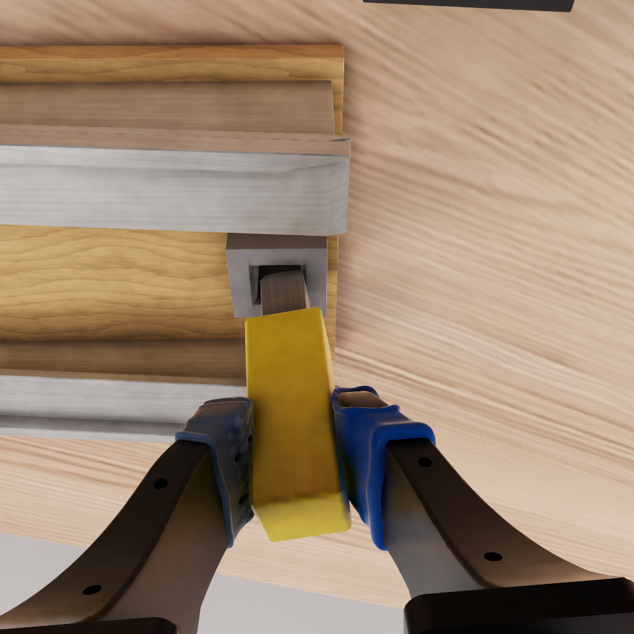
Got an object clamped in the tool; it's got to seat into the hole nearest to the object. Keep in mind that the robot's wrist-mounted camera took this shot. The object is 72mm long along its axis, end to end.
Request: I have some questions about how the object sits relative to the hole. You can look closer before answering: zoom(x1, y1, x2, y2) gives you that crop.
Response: zoom(180, 180, 400, 400)
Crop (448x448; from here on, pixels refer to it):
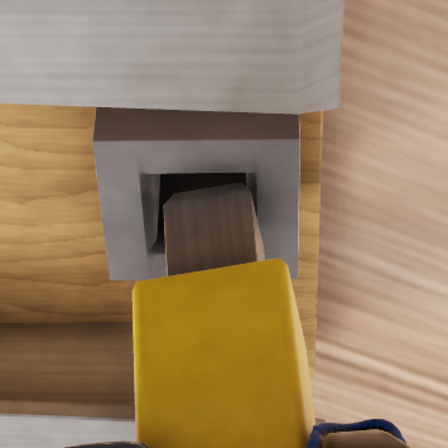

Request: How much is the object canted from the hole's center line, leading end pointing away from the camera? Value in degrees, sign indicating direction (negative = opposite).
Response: -1

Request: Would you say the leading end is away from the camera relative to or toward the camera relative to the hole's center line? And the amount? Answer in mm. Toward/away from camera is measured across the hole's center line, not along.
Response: Toward, 2.1 mm

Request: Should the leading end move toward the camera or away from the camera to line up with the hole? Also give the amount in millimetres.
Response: Away, 2.1 mm

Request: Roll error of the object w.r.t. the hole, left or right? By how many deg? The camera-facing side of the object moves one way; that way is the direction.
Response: Left, 9°

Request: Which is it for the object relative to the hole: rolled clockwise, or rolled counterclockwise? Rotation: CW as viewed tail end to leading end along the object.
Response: Counterclockwise

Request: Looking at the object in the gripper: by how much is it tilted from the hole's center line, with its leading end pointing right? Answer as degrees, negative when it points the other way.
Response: -4

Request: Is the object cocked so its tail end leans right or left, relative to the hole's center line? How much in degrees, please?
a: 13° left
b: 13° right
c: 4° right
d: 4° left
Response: c

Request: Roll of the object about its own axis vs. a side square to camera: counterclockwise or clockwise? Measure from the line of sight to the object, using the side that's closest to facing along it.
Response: Counterclockwise

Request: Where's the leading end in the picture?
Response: (213, 210)

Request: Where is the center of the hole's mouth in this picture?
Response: (200, 214)

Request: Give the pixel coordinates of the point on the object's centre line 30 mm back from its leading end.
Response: (226, 381)

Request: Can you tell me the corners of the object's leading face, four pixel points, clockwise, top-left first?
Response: (167, 190), (244, 177), (257, 230), (183, 242)

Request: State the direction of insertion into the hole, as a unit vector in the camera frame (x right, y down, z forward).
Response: [-0.02, -0.74, 0.67]

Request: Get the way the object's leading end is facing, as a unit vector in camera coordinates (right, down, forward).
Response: [-0.09, -0.75, 0.66]

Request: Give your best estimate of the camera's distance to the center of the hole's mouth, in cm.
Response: 20.4 cm

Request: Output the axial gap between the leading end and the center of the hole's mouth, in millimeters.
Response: 1.4 mm

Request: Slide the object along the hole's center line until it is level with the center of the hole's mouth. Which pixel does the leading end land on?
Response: (213, 203)
